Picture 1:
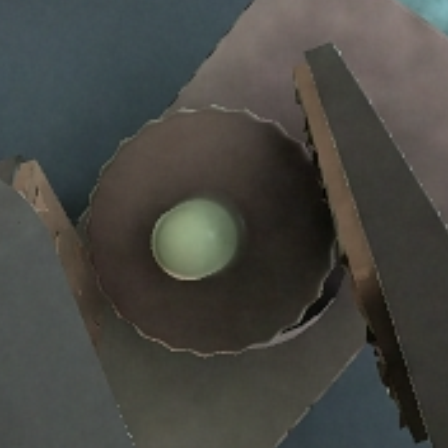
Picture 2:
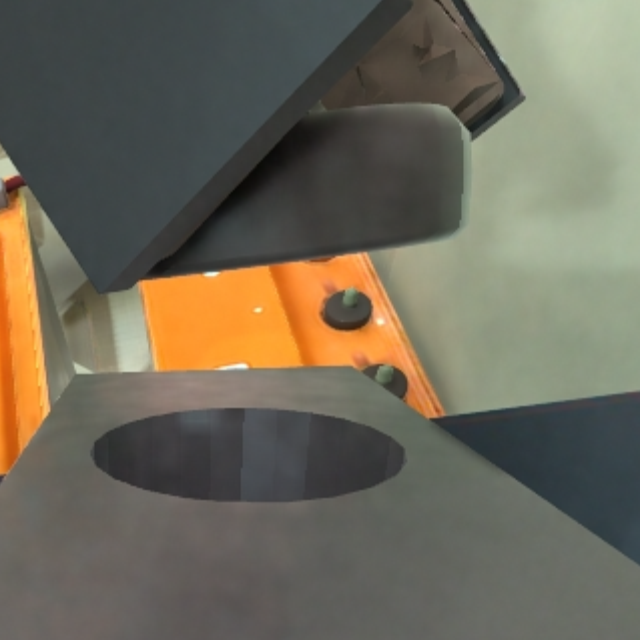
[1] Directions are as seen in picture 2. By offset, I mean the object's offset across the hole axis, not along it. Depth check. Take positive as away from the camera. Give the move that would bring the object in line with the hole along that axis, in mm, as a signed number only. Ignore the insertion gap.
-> +2
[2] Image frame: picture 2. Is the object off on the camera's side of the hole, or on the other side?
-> the camera's side
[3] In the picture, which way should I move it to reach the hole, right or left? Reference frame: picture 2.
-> left
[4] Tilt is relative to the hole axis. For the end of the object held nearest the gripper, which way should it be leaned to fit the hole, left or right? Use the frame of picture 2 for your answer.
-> right
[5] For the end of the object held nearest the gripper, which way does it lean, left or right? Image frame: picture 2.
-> left
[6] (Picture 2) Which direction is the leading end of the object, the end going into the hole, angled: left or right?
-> right
